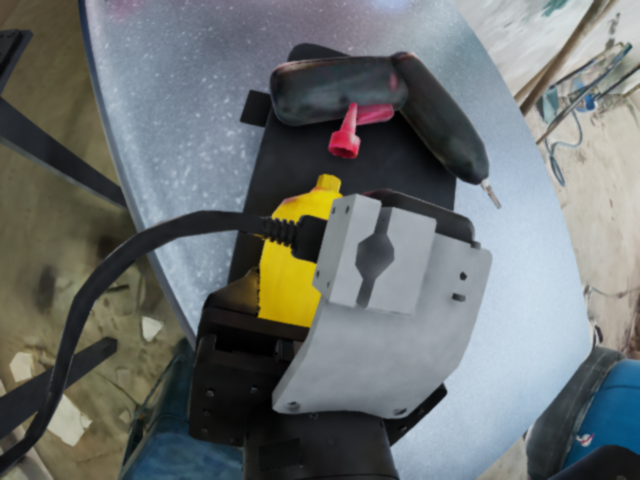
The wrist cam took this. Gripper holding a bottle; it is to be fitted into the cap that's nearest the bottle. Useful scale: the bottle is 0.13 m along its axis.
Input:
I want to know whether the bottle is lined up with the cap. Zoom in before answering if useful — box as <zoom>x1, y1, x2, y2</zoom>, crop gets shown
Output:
<zoom>280, 120, 400, 240</zoom>
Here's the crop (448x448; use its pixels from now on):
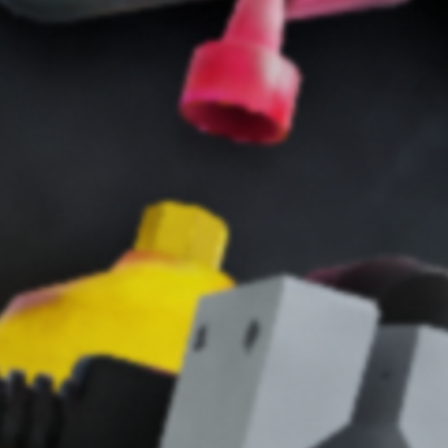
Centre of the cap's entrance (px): [233, 121]
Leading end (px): [186, 222]
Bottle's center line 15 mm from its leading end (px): [166, 298]
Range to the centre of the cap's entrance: 21.1 cm
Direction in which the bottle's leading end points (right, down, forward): [0.24, -0.95, 0.20]
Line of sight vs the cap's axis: 70 degrees
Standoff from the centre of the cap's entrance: 19 mm
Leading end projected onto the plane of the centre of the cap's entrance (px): [212, 123]
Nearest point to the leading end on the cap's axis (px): [207, 221]
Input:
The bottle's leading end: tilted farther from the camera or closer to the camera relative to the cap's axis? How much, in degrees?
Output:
8 degrees farther
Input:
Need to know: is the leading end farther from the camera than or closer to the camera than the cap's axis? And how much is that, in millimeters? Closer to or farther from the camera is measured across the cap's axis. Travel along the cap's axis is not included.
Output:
4 mm farther
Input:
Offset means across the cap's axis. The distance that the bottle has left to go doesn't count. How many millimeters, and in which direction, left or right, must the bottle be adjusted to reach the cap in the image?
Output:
3 mm, right
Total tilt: 8 degrees
